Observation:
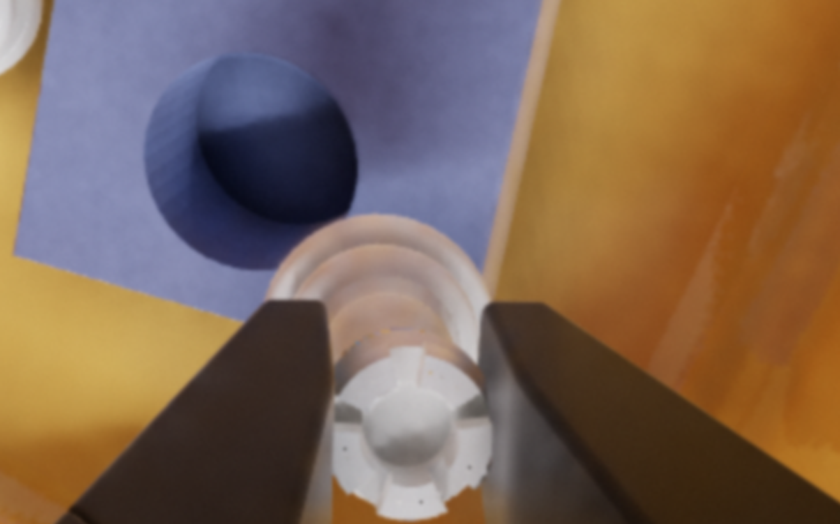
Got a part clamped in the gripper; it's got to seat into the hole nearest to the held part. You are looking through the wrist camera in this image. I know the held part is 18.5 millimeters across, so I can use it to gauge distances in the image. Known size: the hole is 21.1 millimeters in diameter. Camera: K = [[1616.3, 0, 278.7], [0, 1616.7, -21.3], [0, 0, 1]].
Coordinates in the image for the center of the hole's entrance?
[248, 162]
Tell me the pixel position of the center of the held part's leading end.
[375, 326]
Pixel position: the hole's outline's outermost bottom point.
[249, 270]
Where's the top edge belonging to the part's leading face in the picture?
[375, 211]
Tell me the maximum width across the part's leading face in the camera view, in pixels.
231
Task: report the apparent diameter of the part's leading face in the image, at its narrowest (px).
227
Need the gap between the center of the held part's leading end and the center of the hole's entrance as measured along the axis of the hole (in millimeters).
21
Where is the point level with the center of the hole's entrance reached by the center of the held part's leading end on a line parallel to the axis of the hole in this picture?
[423, 250]
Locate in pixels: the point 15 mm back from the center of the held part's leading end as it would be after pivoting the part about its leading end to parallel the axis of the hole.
[331, 397]
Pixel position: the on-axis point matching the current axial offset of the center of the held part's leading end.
[175, 223]
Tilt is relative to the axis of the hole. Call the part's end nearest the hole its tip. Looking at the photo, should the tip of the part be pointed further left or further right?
It should be pointed further right.
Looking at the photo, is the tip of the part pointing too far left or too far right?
It's pointing too far left.
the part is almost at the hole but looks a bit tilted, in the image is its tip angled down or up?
its tip is angled down.
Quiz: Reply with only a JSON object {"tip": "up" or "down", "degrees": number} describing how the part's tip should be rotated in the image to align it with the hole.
{"tip": "up", "degrees": 6}
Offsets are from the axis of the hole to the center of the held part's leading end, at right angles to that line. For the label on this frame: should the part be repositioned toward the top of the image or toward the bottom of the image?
Top
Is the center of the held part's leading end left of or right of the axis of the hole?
Right
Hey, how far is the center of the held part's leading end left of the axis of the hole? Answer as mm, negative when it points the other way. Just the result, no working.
-17
